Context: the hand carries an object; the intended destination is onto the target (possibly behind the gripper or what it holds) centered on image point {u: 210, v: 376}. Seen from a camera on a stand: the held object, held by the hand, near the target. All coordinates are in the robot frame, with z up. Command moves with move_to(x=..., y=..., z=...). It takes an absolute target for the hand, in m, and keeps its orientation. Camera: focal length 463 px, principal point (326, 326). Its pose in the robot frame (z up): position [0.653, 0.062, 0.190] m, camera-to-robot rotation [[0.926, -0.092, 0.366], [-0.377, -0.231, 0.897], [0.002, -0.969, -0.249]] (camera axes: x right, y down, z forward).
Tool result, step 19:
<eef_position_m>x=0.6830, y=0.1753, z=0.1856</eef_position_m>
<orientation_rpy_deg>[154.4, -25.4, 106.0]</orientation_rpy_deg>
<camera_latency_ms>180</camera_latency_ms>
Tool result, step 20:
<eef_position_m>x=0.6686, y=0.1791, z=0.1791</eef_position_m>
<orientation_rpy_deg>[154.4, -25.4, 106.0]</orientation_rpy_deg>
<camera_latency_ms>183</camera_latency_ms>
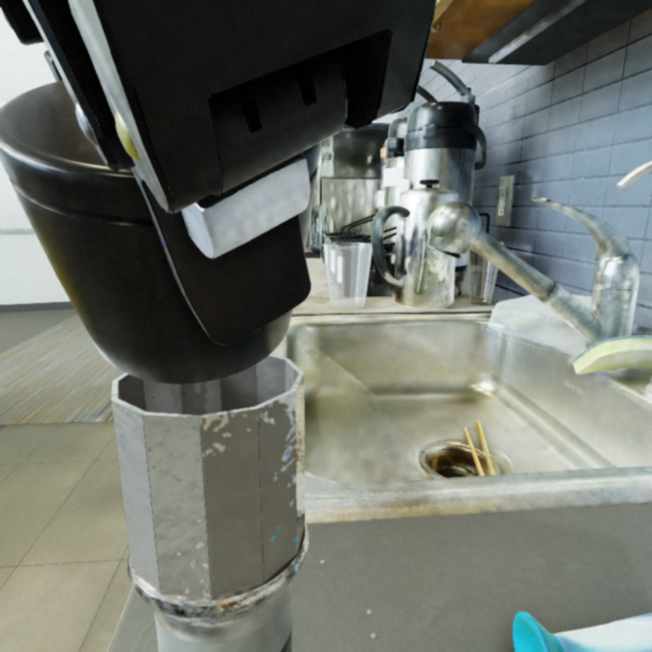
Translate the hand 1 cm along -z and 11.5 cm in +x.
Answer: move_to(x=0.7836, y=0.1791, z=0.1691)
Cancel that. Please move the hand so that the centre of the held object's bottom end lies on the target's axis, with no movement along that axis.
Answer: move_to(x=0.6707, y=0.1744, z=0.1791)
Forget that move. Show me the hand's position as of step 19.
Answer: x=0.6830, y=0.1753, z=0.1856
